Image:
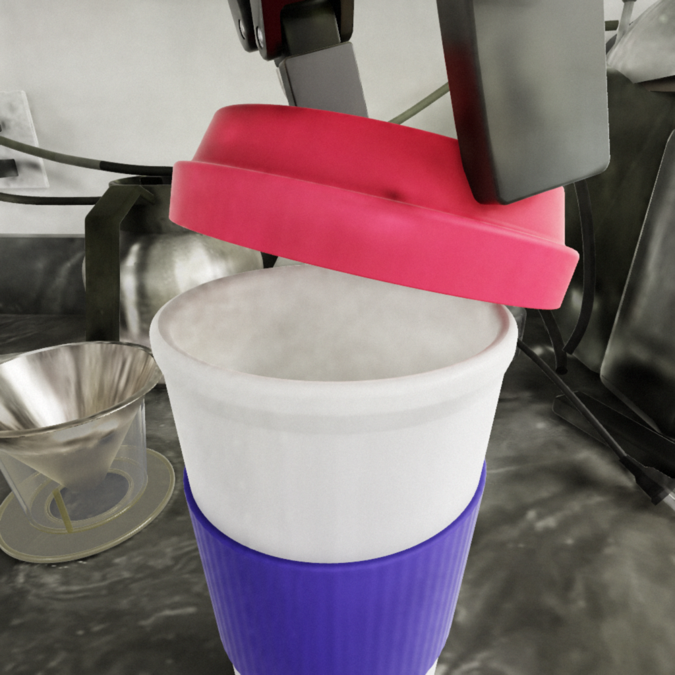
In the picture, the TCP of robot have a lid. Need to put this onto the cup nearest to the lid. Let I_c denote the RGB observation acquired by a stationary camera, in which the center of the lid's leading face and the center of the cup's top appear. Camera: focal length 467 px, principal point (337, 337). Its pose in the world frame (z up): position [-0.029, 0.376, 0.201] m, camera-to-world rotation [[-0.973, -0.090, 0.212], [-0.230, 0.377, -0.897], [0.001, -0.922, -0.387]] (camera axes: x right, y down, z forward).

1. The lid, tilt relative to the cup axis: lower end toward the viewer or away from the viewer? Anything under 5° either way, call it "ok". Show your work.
If it were straight, the lid would be seen about 77° from end-on
It's seen about 86° from end-on
Its tail end leans 86 - 77 = 9° away from the viewer, so its lower end points toward the viewer
Final answer: toward
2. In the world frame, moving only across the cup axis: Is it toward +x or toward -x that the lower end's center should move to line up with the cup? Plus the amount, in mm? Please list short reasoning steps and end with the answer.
Move to the right ≈ -7.4 mm, along [-0.98, -0.21, 0.00]
Move away from the viewer ≈ 1.8 mm, along [0.21, -0.98, 0.00]
x: -7.4 × -0.98 + 1.8 × 0.21 = 7.6 mm
Final answer: 7.6 mm +x
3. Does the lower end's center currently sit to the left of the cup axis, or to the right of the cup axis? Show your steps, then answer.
Lower end at (364, 257), cup at (333, 304)
Gap along the axis ≈ 12.6 mm
Pushed straight on, it lands at (363, 306)
Its miss has a component of 29.0 px to the right
Scale that way ≈ 3.91 px/mm
Offset = 29.0 / 3.91 = 7.4 mm
Final answer: right
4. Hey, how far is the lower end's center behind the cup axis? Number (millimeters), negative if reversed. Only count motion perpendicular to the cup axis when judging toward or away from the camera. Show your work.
Lower end at (364, 257), cup at (333, 304)
Gap along the axis ≈ 12.6 mm
Pushed straight on, it lands at (363, 306)
Its miss has a component of 2.2 px toward the viewer
Scale that way ≈ 1.27 px/mm
Offset = 2.2 / 1.27 = 1.7 mm
Final answer: -1.7
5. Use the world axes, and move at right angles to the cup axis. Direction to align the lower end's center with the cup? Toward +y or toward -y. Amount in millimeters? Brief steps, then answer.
Move to the right ≈ -7.4 mm, along [-0.98, -0.21, 0.00]
Move away from the viewer ≈ 1.8 mm, along [0.21, -0.98, 0.00]
y: -7.4 × -0.21 + 1.8 × -0.98 = -0.2 mm
Final answer: 0.2 mm -y
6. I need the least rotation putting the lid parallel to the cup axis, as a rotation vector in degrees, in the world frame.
[-11, 10, 0]
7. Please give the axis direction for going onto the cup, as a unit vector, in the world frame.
[0.00, 0.00, -1.00]
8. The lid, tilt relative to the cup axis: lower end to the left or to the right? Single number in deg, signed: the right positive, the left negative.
-12
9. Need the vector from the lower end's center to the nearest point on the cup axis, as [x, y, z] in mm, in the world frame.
[7.6, -0.2, 0.0]
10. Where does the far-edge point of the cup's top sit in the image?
(338, 262)
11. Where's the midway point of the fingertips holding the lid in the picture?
(414, 227)
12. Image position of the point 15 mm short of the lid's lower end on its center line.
(378, 194)
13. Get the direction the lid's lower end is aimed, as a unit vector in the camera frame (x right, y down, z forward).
[-0.22, 0.95, 0.24]
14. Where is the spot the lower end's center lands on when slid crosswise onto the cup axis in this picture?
(333, 255)
